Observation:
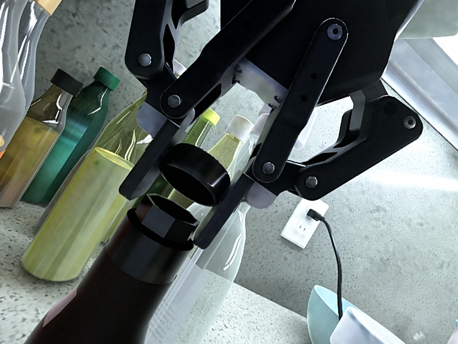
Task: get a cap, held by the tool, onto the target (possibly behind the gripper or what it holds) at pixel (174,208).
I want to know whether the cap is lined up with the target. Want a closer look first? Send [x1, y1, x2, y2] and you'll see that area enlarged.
[120, 120, 240, 240]
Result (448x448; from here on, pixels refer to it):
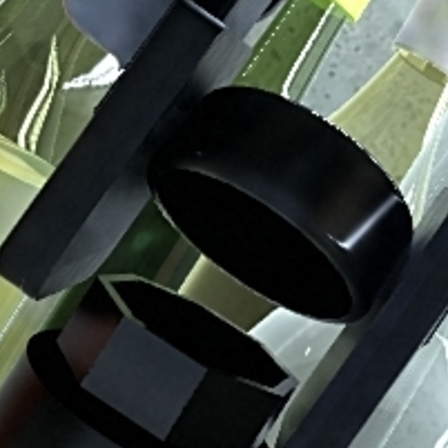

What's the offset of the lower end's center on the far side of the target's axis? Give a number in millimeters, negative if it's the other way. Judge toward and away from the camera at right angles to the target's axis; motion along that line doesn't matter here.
+2.9

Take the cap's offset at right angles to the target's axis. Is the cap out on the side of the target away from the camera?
Yes

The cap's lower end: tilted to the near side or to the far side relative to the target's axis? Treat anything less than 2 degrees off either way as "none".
Near side

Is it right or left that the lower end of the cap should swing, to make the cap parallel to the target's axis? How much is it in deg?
Right, 4 degrees

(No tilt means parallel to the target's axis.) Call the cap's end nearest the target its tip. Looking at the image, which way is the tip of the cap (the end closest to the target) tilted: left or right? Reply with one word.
left
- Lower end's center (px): [252, 248]
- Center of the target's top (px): [203, 331]
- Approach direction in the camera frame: [-0.53, 0.85, -0.03]
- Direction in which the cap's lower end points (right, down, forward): [-0.48, 0.74, -0.47]
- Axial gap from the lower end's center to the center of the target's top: 11.0 mm
